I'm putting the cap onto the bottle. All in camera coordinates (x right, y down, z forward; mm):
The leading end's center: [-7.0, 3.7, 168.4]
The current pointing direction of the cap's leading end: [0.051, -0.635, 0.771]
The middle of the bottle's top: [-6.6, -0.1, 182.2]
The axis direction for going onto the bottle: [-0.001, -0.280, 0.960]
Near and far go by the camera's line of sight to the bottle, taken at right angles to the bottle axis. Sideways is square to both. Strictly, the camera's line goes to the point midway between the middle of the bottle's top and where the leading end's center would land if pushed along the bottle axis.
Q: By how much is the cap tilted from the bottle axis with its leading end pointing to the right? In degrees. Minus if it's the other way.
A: 0
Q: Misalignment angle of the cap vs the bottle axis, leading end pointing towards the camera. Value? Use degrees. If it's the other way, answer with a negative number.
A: 23
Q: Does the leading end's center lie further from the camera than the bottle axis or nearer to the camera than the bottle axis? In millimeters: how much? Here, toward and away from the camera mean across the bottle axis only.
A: nearer, 0.2 mm
